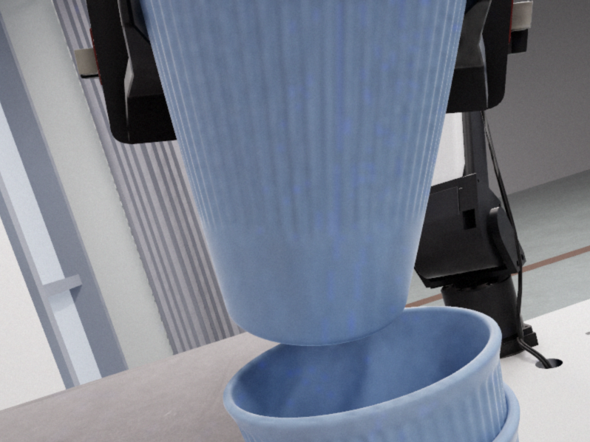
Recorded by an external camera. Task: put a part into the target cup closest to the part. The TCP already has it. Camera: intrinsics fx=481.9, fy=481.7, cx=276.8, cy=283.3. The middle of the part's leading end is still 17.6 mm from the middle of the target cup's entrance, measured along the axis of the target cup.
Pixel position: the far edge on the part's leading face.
(311, 263)
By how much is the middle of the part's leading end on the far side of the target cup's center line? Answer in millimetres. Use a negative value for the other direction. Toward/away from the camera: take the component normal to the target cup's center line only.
8.3
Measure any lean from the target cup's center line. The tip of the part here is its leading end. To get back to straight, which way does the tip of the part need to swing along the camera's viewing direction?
Toward the camera
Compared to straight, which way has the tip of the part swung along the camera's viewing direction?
Away from the camera
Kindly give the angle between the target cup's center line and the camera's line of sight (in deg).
71.8°
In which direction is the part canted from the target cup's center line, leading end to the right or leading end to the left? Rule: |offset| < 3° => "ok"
Left
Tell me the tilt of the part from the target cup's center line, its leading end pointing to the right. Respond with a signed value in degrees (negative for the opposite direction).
-12.6
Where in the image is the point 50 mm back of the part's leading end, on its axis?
(307, 134)
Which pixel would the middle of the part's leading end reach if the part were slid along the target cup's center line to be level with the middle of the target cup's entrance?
(330, 350)
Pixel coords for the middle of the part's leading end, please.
(315, 298)
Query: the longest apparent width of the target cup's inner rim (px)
267 px
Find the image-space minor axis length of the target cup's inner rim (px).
86 px
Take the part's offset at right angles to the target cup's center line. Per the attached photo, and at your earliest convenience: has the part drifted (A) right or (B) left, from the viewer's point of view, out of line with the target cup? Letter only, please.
B
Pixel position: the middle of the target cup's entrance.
(352, 352)
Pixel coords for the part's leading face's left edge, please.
(226, 306)
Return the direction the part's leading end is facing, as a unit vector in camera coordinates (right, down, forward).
[0.07, 0.90, 0.44]
